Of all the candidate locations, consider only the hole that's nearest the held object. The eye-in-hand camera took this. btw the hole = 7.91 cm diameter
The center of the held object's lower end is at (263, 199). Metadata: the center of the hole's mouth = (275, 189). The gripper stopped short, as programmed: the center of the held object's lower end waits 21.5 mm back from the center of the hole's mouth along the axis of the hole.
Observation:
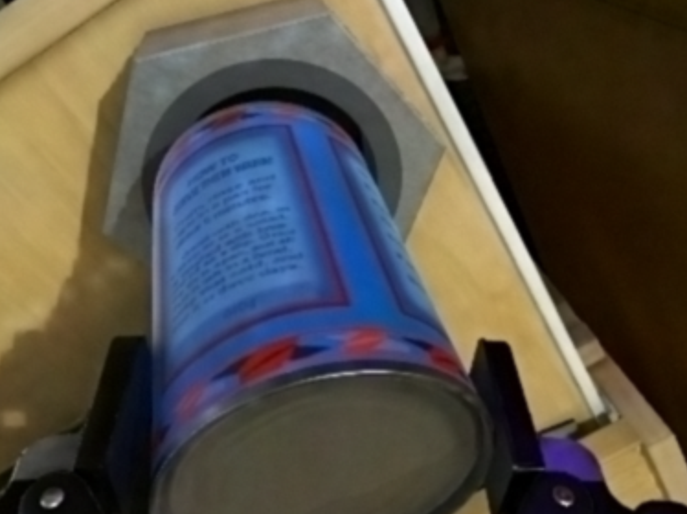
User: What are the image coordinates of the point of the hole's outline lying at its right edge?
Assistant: (377, 175)

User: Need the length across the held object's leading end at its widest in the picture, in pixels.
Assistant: 214

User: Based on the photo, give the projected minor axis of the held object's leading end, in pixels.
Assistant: 177

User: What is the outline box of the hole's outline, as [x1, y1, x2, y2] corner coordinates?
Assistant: [169, 86, 376, 277]

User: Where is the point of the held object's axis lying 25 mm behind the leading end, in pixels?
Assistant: (273, 242)

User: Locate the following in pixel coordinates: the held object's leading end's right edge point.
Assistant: (366, 181)

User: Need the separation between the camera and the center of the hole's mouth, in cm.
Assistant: 24.9 cm

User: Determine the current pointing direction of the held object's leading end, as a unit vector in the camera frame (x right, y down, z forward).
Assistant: [-0.21, -0.62, 0.76]

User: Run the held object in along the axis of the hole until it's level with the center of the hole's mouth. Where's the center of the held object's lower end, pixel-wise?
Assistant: (260, 174)

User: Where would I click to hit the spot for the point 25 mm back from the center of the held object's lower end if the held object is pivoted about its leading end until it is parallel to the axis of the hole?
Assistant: (268, 233)

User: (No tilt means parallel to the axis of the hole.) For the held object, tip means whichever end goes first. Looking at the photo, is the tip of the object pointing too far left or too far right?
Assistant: It's pointing too far left.

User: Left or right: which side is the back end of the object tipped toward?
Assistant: Right

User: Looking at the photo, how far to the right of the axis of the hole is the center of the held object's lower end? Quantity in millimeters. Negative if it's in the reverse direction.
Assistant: -4.8

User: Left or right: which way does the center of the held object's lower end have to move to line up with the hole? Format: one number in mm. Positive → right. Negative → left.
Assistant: 4.8

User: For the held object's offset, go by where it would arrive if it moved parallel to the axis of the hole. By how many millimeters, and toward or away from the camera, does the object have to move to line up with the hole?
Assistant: 7.2 mm away from the camera.

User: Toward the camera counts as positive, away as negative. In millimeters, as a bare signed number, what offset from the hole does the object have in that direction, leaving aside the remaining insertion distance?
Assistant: 7.2

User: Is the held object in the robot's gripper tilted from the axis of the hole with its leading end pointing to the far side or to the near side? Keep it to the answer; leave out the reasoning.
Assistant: near side
